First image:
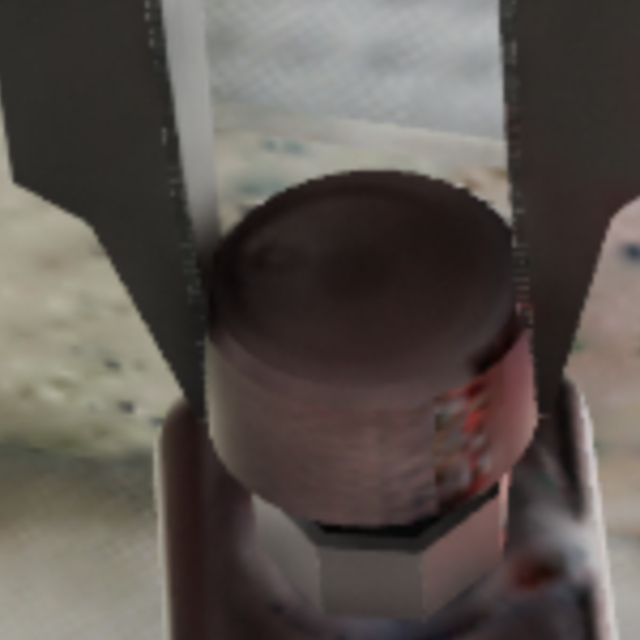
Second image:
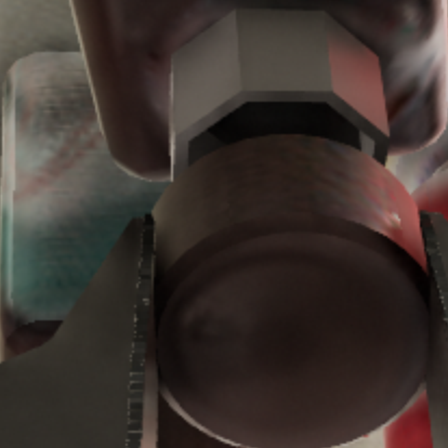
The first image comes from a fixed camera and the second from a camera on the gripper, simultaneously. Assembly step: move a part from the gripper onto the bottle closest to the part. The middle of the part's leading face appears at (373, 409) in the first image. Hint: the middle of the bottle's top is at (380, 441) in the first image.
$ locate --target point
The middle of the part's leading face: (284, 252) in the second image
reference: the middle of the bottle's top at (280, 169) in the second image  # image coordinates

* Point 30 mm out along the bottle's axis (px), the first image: (366, 247)
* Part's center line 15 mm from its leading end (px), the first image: (363, 277)
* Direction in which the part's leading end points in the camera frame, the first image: [0.05, 0.73, 0.68]
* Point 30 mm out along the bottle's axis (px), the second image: (301, 412)
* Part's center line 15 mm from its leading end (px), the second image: (291, 346)
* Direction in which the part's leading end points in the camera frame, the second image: [-0.06, -0.58, 0.81]
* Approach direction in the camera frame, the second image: [-0.08, -0.76, 0.65]
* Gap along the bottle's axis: 9 mm
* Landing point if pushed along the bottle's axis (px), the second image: (278, 184)
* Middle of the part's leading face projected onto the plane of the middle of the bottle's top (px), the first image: (377, 464)
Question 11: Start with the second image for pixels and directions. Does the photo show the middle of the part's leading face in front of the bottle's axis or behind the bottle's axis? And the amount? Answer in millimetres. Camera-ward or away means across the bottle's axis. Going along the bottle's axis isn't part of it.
Behind, 2 mm
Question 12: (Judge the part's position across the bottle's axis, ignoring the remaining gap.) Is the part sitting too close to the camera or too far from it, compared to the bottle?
Too far
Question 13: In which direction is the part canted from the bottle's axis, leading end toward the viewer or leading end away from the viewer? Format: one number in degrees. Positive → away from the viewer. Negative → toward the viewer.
14
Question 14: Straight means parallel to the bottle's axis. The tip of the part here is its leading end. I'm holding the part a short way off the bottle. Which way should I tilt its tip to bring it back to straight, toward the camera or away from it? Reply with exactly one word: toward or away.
toward
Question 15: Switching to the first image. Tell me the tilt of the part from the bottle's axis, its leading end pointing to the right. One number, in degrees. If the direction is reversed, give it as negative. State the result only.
0
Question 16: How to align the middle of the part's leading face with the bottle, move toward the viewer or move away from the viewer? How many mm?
Away, 2 mm
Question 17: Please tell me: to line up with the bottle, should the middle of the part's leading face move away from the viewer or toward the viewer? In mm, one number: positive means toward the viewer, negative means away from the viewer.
-2
